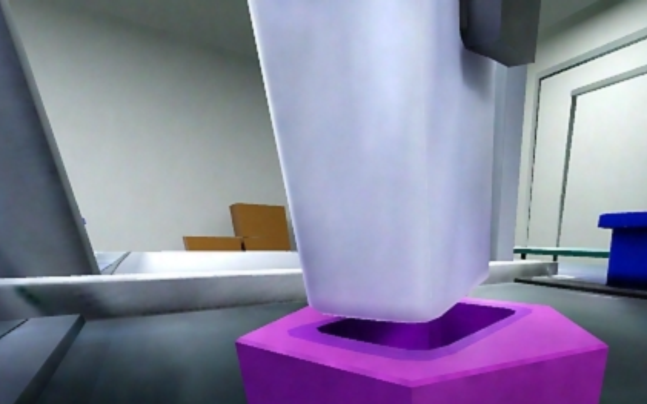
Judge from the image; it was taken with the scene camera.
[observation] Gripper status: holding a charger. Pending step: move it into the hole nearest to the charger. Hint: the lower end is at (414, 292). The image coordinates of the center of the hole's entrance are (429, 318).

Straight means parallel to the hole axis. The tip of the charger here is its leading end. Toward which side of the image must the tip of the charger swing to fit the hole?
Left
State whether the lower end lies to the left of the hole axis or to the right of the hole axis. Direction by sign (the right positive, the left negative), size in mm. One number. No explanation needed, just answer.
-3
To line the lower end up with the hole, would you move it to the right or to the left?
right
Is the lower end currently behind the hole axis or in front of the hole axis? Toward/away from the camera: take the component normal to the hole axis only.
in front
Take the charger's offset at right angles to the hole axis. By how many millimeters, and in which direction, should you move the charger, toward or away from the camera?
5 mm away from the camera
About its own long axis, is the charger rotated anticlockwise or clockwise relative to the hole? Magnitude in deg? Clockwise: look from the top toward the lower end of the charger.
anticlockwise, 10.6°
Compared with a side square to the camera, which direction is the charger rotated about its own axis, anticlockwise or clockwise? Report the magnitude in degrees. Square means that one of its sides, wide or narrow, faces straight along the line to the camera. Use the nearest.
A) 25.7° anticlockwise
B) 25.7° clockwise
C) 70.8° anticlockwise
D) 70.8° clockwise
B
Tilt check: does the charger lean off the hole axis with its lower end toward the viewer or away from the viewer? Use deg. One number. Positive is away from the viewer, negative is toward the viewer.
5.4
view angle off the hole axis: 77.9°
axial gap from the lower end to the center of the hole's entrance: 6 mm
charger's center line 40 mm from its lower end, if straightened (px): (408, 44)
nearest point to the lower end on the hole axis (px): (429, 289)
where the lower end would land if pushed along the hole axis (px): (414, 323)
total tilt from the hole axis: 5.8°
